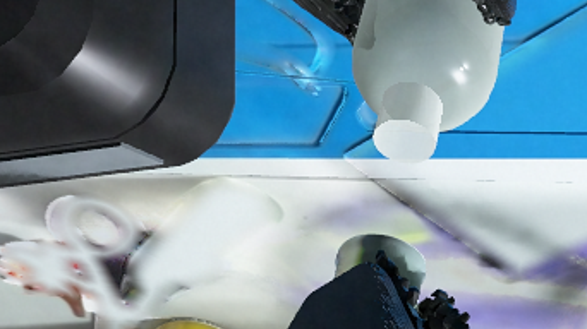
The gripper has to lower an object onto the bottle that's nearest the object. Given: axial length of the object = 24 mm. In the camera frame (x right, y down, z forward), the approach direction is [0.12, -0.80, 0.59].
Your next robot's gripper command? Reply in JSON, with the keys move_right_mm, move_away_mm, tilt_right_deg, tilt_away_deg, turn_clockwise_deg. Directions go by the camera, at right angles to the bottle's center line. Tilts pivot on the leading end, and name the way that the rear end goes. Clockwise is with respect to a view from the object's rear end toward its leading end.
{"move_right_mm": -0.5, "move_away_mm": -5.4, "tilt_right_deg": 0, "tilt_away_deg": 0, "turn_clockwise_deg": 0}
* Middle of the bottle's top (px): (404, 142)
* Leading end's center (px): (381, 261)
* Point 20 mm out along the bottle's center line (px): (384, 232)
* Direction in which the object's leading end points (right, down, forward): [0.12, -0.80, 0.59]
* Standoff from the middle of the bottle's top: 21.9 mm
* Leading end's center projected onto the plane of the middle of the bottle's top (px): (402, 163)
